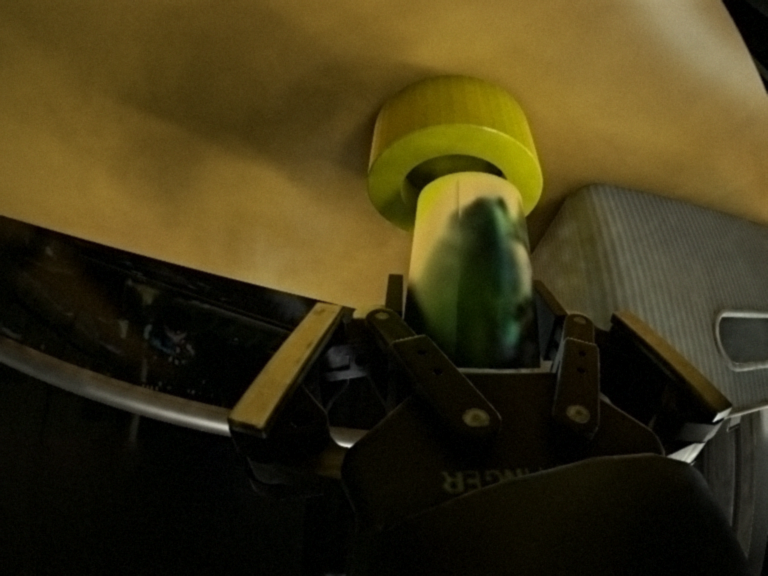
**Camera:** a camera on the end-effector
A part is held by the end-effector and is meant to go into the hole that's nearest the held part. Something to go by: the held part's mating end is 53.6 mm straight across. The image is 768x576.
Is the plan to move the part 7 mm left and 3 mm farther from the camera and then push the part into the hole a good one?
Not yet. Swing the part's rear end 2° right and 10° closer to the camera, pivoting on its leading end. Then make that move, and slide it straight in.
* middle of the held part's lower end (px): (469, 196)
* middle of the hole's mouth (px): (455, 193)
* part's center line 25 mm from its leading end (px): (470, 242)
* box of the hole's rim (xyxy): [401, 154, 508, 224]
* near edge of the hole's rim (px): (451, 154)
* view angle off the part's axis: 60°
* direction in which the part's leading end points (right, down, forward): [0.07, -0.97, 0.25]
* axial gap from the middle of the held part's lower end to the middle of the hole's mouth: 5 mm
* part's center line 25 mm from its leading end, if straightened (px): (472, 238)
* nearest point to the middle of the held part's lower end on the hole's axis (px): (455, 200)
